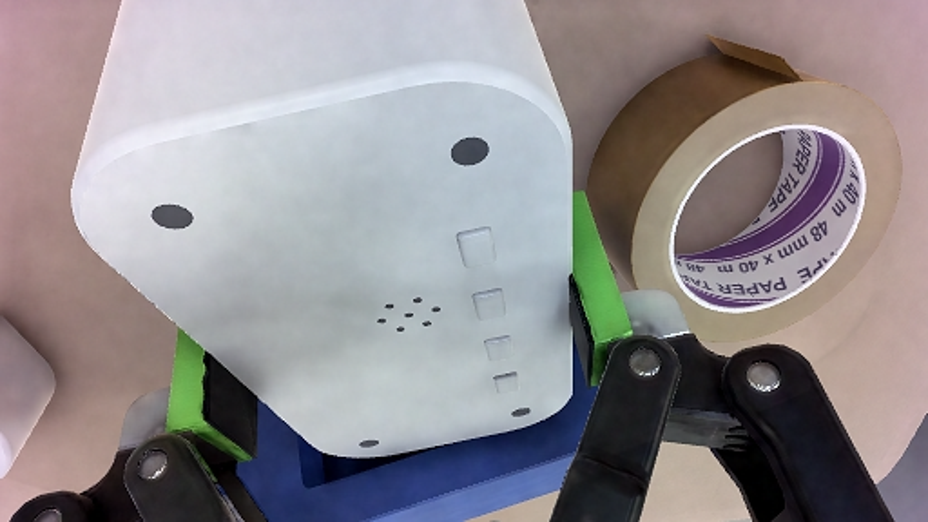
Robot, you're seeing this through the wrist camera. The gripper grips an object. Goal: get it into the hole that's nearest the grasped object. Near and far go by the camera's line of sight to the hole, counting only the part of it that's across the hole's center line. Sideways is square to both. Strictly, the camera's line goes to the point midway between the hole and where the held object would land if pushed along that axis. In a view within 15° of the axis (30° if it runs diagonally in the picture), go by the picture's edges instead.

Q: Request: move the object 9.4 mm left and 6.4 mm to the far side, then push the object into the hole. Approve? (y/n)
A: No. Twist the object 7° counterclockwise, as seen from its tail end. Then make that move, and push it straight in.
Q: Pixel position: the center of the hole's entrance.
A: [411, 377]
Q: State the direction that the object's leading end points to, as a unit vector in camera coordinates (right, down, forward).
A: [0.14, 0.55, 0.82]
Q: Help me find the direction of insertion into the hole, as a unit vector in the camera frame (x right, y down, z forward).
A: [0.14, 0.57, 0.81]
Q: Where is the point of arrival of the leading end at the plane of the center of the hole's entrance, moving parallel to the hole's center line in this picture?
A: [445, 381]
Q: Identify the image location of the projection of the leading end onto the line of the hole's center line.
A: [409, 372]
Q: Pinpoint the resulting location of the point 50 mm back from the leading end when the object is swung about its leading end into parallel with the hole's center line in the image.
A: [411, 295]
